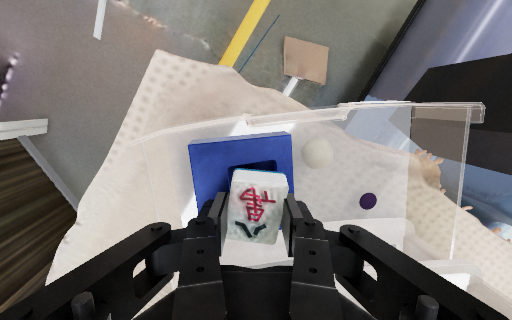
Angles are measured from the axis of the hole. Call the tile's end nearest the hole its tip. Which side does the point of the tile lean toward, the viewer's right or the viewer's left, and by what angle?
The viewer's right, 7.7°
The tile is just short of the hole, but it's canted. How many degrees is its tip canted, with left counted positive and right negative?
-7.7°
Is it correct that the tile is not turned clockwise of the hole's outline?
No
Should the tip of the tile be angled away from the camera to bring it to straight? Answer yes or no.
yes
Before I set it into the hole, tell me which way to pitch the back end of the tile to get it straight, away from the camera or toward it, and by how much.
Toward the camera by 7.2°
